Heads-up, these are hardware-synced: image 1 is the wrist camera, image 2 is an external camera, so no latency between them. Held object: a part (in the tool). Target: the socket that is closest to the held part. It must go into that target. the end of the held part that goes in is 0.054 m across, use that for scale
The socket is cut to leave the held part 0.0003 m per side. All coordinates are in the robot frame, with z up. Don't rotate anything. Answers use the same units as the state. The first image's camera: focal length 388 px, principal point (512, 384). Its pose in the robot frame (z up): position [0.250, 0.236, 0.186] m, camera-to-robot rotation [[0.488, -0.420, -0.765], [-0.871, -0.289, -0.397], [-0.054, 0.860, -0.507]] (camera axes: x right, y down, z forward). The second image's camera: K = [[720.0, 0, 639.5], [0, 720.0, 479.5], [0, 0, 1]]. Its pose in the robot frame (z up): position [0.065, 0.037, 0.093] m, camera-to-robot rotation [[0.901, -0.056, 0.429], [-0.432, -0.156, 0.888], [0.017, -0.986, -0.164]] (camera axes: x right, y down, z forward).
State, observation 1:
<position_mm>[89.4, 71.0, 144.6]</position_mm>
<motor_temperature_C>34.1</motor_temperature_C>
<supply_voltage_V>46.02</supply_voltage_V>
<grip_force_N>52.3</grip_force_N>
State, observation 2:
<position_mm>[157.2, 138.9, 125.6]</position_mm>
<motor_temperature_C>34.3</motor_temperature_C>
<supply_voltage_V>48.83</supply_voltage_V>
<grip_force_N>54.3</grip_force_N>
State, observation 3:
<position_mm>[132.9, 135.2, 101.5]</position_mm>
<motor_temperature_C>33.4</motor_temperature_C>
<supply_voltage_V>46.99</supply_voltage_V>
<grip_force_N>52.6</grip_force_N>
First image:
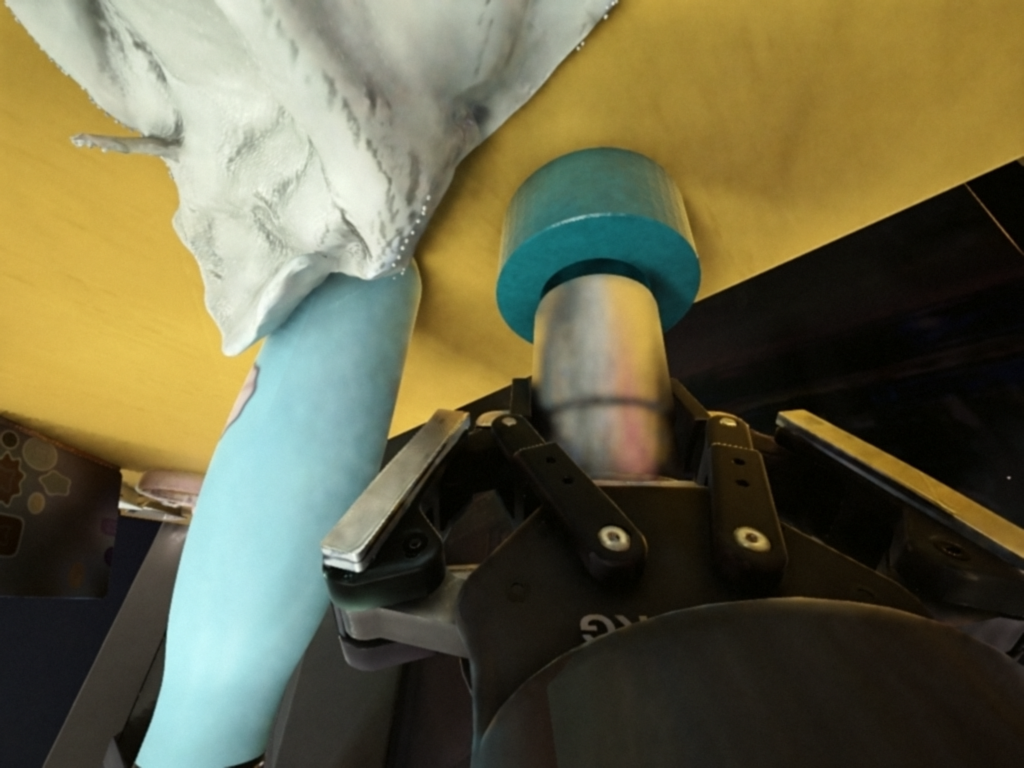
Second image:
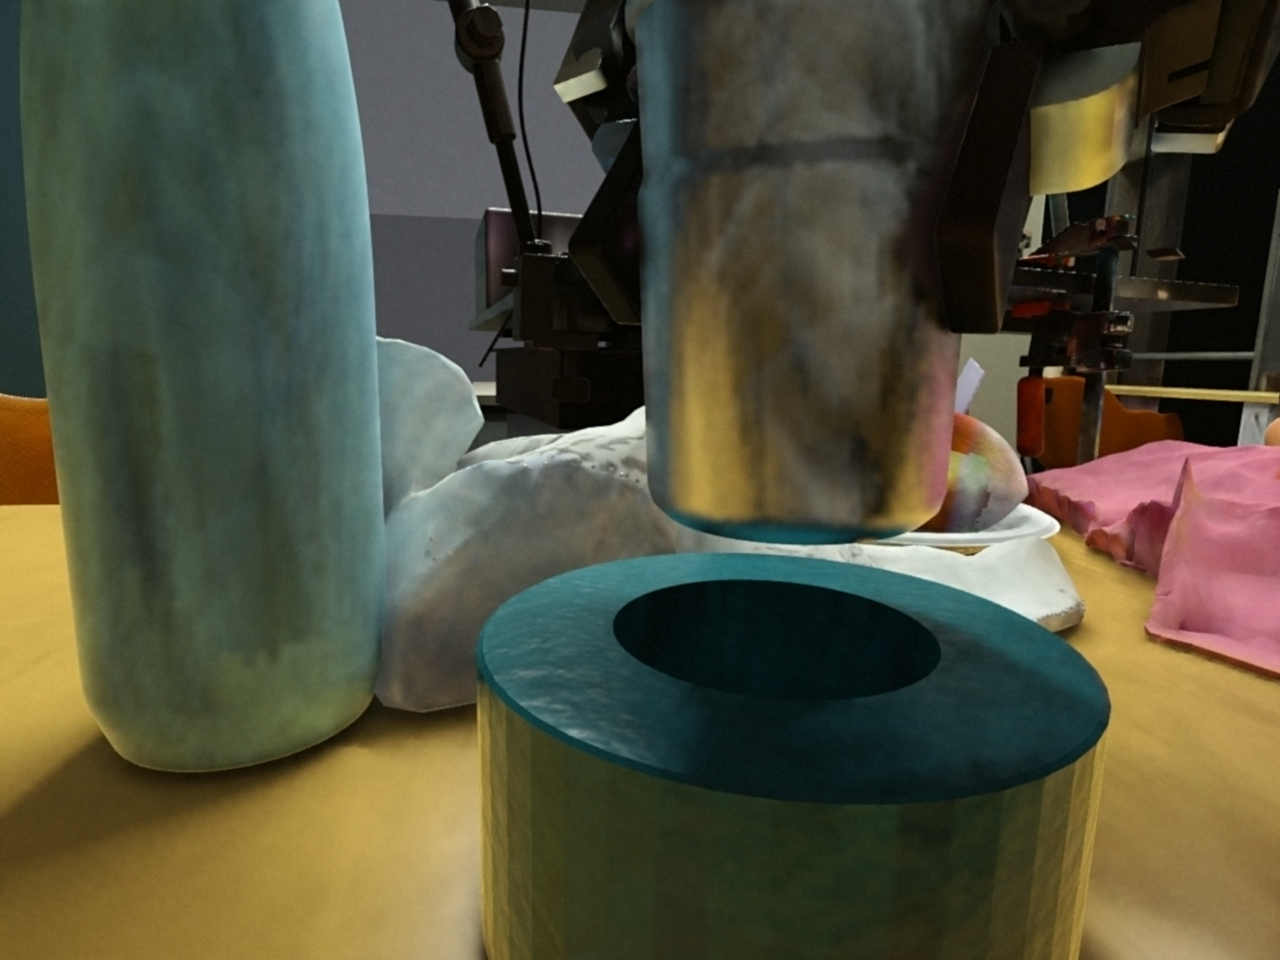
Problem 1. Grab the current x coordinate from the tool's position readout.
132.9

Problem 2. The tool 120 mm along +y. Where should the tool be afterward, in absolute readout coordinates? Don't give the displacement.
[132.9, 255.2, 101.5]

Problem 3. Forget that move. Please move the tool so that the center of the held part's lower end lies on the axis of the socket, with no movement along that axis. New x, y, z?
[122.6, 125.7, 101.5]
